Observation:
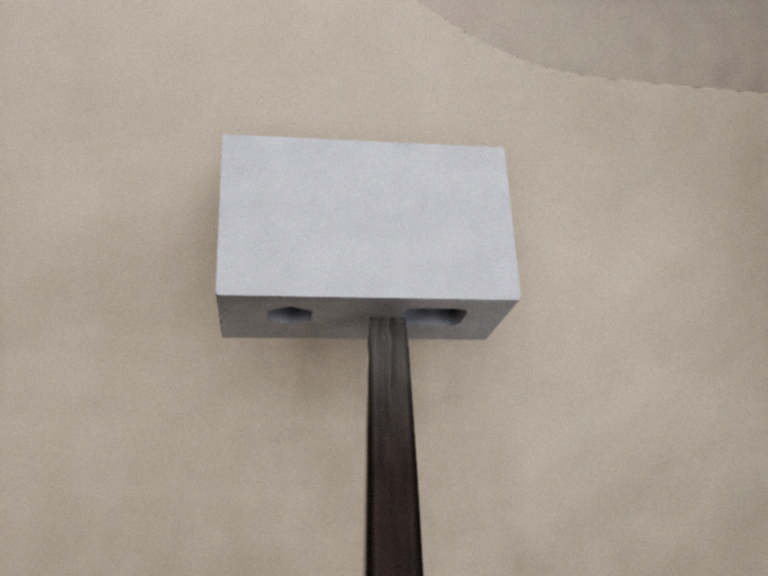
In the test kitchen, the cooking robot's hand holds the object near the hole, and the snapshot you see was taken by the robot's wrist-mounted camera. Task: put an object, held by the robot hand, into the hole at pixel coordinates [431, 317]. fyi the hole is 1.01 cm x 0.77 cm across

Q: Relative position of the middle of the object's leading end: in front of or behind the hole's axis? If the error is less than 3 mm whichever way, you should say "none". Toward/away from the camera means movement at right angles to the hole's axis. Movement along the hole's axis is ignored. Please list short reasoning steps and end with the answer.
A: Leading end at (387, 317), hole at (431, 317)
Gap along the axis ≈ 1.6 mm
Pushed straight in, it lands at (387, 307)
Its miss has a component of 12.5 px toward the viewer
Scale that way ≈ 2.27 px/mm
Offset = 12.5 / 2.27 = 5.5 mm
=> In front

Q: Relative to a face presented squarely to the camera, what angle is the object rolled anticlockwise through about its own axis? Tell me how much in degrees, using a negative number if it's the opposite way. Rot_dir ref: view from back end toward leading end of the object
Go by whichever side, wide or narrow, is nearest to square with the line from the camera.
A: -8

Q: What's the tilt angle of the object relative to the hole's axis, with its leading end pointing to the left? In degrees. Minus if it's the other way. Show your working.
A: Leading end at (387, 317)
30 mm back along its center line: (392, 531)
If it were straight, that would be at (396, 530)
The difference has a component of 5.1 px to the left
At about 7.49 px/mm, that's 5.1 / 7.49 = 0.7 mm
Its back end leans asin(0.7 / 30) = 1° that way, so its leading end points to the right
=> -1

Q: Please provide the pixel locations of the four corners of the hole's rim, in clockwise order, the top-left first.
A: (404, 308), (469, 309), (457, 326), (395, 325)

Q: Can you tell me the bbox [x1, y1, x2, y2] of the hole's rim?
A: [395, 308, 469, 326]

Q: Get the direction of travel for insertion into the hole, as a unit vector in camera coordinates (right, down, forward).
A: [-0.04, -0.93, 0.37]

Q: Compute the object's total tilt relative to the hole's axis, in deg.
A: 3
